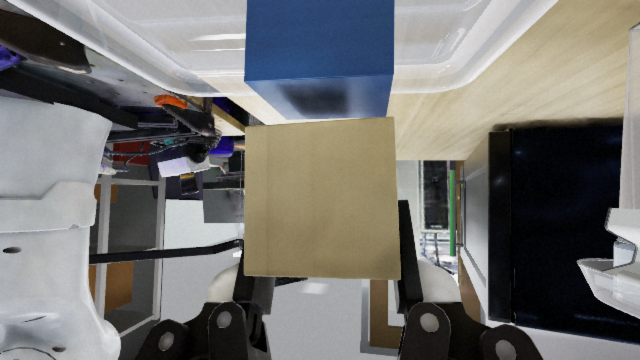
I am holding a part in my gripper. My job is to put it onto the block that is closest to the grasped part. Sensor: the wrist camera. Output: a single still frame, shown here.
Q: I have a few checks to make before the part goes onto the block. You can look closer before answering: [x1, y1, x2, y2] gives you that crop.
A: [160, 20, 480, 340]
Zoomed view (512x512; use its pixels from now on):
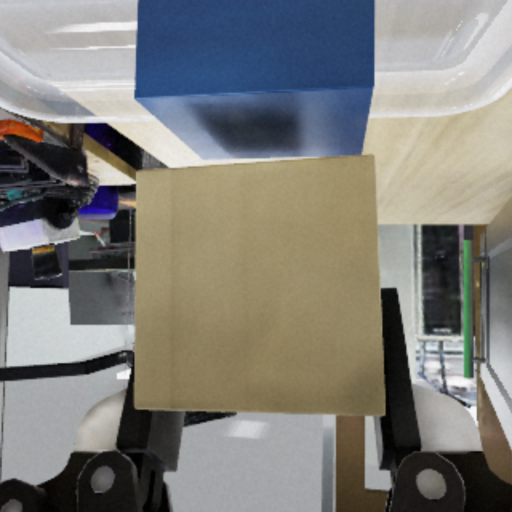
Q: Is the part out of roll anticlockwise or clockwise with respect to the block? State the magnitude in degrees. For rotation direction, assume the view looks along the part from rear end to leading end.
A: 0°
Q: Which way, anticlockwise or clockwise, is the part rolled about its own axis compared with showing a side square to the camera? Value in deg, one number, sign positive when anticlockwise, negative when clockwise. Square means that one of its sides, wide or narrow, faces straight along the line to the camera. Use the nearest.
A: 8
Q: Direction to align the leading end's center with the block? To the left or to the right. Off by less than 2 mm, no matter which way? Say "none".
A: none
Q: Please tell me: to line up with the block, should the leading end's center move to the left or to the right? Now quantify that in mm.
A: 0.6 mm left
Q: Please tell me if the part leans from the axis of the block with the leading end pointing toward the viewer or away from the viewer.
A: Away
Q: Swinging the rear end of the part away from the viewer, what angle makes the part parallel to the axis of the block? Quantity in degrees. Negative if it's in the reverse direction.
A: 3
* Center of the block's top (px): (267, 132)
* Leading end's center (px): (268, 190)
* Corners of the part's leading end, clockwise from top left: (134, 169), (375, 152), (361, 205), (204, 213)
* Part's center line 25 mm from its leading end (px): (270, 285)
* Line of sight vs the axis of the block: 72°
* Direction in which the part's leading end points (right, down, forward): [-0.02, -1.00, 0.10]
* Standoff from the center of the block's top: 15.9 mm
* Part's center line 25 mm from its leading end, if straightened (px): (266, 285)
